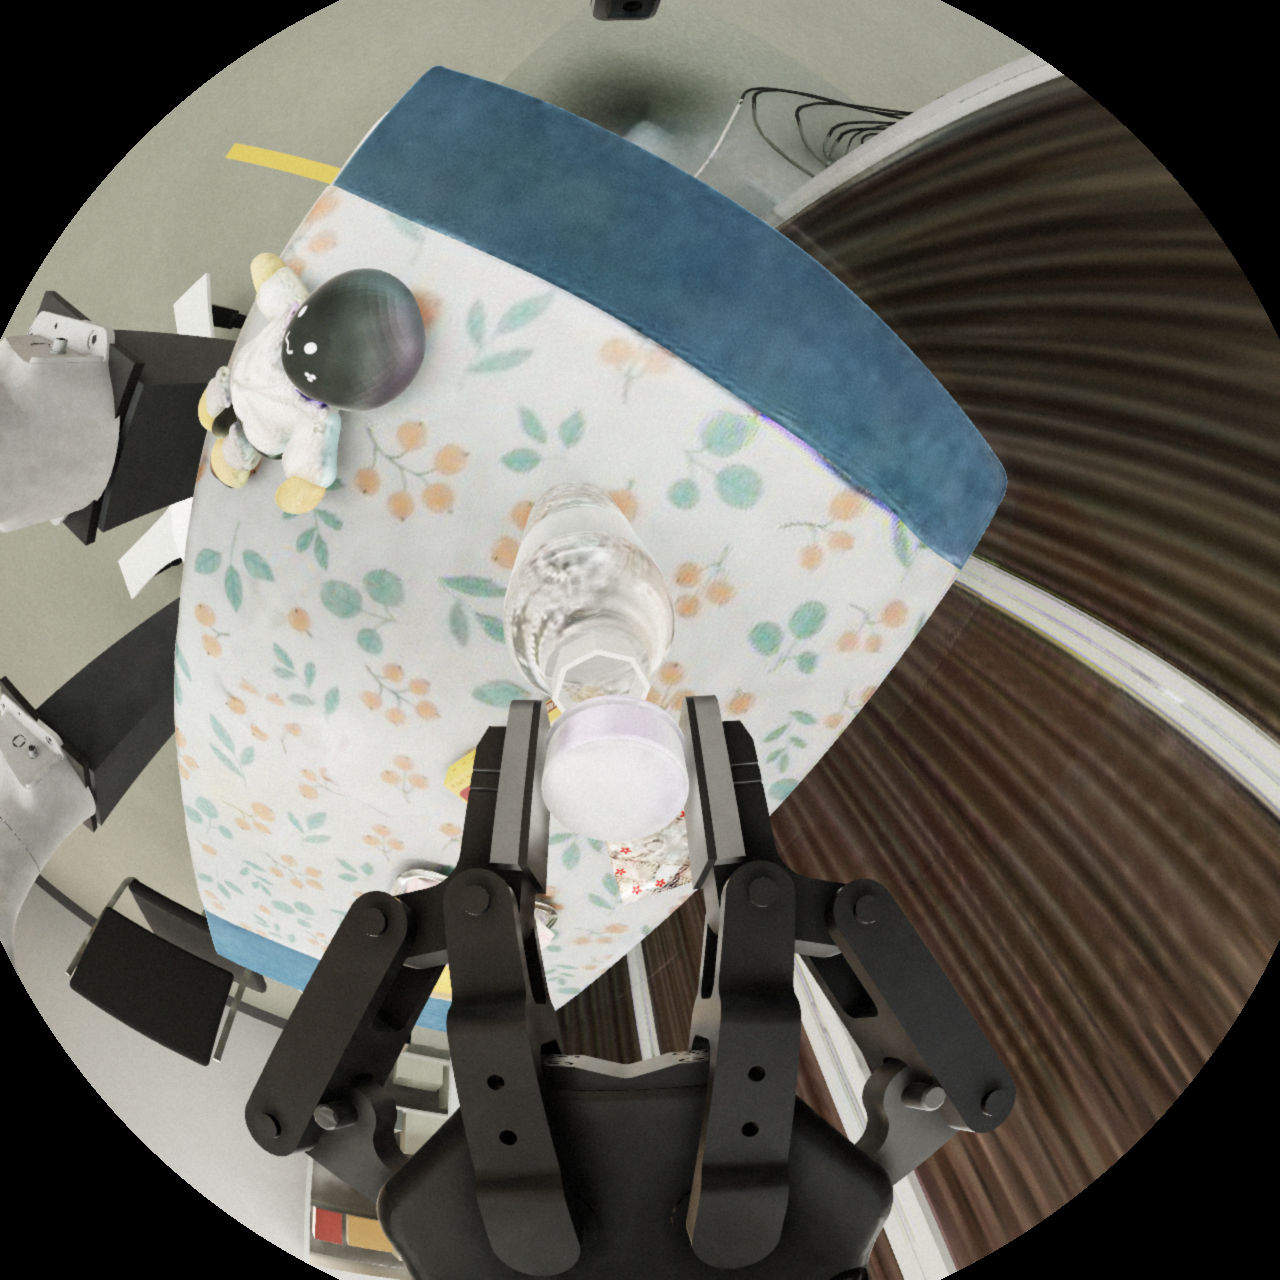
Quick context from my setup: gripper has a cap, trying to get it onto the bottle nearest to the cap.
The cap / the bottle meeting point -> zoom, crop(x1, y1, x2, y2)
crop(510, 610, 730, 830)
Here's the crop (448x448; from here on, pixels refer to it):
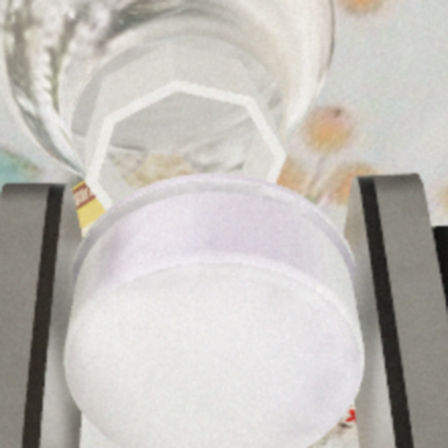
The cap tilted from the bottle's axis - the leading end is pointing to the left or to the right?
Right
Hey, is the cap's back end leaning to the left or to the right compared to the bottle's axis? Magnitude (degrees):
Left, 6°
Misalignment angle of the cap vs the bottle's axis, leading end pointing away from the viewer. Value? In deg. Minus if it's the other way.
1
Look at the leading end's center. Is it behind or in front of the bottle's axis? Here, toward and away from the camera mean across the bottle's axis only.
Behind
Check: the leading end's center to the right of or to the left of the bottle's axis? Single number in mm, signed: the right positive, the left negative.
0.7
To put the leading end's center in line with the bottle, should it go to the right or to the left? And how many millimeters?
Left, 0.7 mm
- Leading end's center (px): [214, 292]
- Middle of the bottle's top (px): [186, 169]
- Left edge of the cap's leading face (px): [73, 306]
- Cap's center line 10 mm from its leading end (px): [214, 354]
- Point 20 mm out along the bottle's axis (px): [202, 265]
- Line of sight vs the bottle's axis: 33°
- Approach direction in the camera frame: [-0.16, -0.44, 0.89]
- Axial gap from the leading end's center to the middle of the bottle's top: 23.1 mm
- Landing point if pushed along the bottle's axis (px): [193, 179]
